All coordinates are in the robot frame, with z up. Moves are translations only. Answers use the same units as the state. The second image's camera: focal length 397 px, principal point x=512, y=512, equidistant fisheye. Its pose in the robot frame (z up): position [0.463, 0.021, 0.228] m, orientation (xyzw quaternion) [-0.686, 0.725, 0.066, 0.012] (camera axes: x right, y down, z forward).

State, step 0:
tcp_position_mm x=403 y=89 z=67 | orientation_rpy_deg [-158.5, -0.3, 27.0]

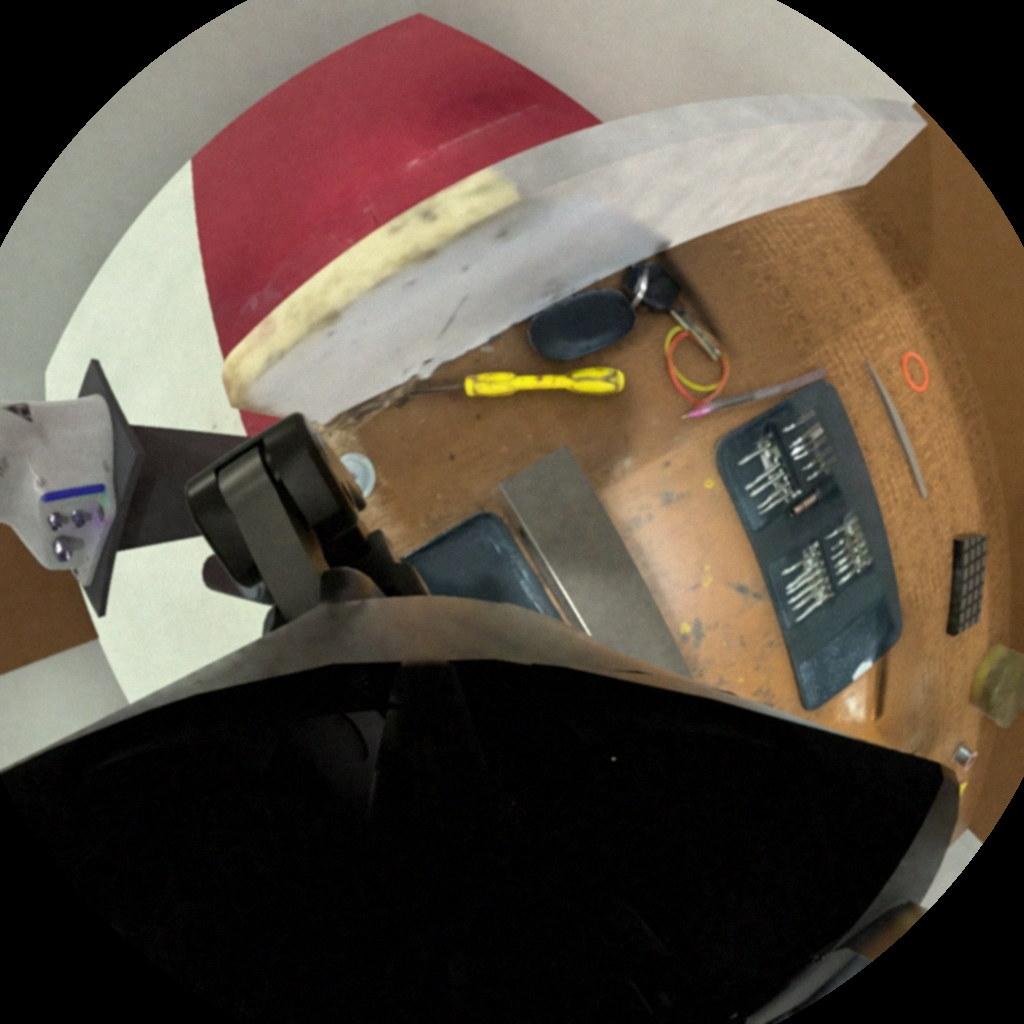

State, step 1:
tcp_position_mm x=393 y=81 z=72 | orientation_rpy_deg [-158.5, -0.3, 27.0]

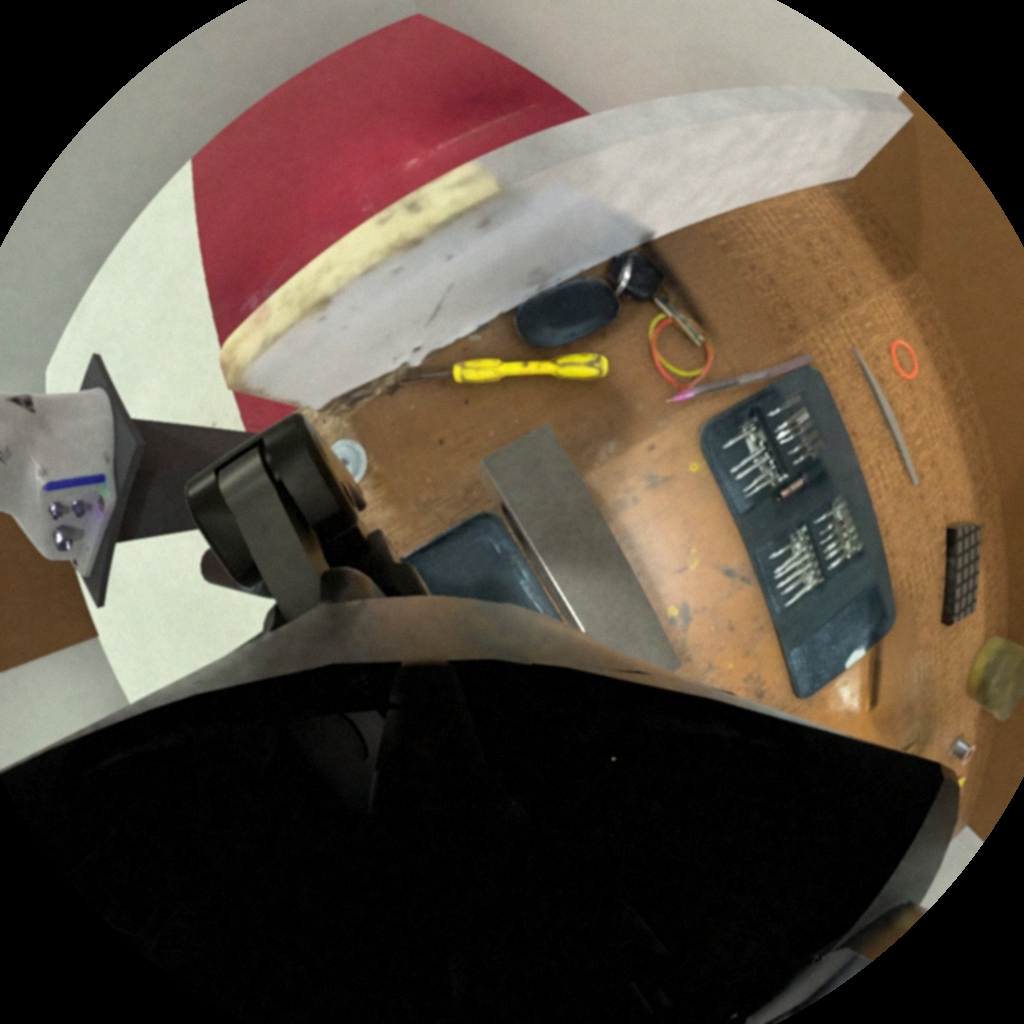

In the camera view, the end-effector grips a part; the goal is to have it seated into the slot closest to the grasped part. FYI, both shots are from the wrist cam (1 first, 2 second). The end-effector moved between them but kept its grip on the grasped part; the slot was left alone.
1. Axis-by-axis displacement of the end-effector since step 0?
x=-10 y=-8 z=5
